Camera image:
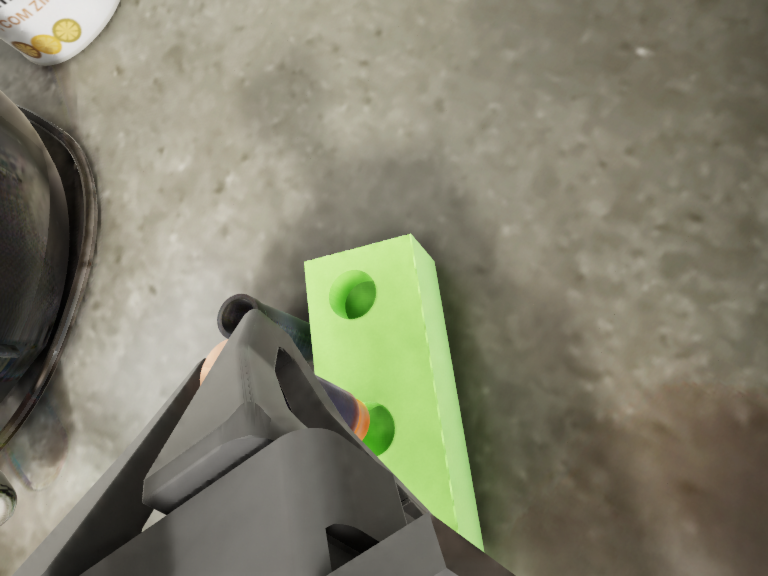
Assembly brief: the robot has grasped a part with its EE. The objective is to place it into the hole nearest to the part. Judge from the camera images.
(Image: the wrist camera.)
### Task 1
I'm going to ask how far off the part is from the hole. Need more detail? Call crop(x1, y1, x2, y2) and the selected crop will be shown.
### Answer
crop(250, 290, 460, 500)
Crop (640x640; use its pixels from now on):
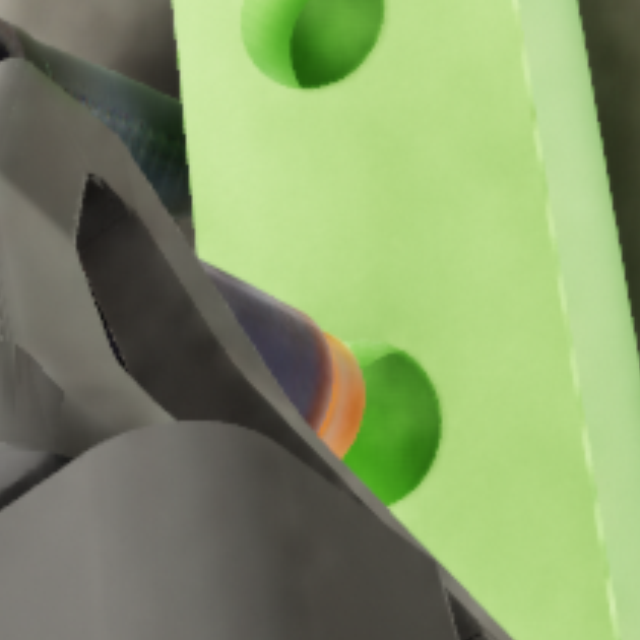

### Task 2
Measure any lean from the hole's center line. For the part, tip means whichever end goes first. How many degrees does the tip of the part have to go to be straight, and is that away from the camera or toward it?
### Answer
11.6°, away from the camera

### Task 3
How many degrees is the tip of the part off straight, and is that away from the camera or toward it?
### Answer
11.6°, toward the camera

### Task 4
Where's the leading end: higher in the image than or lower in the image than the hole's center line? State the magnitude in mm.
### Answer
0.9 mm higher

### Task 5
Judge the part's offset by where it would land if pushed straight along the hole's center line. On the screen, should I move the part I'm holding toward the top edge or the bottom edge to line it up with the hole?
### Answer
bottom

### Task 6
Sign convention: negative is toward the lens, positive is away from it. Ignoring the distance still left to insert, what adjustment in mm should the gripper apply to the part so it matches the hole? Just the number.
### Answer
2.4

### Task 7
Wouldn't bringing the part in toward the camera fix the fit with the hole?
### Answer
No

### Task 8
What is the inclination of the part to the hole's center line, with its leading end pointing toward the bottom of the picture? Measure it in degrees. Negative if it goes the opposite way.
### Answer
9.1

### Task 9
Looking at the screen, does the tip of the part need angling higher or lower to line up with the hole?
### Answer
Higher

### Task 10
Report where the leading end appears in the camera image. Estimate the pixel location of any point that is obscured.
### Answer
(299, 407)

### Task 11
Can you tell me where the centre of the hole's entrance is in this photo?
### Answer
(362, 424)

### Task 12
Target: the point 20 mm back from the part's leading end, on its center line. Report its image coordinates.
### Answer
(189, 359)

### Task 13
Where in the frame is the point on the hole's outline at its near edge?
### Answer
(441, 434)

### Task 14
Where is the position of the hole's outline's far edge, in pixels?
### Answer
(285, 414)

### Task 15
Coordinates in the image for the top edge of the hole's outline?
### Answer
(372, 339)

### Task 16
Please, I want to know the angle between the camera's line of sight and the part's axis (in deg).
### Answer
35.5

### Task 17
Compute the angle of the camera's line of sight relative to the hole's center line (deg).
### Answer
20.8

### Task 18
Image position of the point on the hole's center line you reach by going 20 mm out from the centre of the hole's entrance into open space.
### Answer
(296, 416)

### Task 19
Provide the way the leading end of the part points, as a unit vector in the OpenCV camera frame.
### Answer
[0.49, 0.41, 0.77]

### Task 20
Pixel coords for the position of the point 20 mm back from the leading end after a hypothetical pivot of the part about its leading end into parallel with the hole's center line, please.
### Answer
(219, 397)

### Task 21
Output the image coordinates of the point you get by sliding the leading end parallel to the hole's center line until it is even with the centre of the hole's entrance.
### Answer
(381, 418)
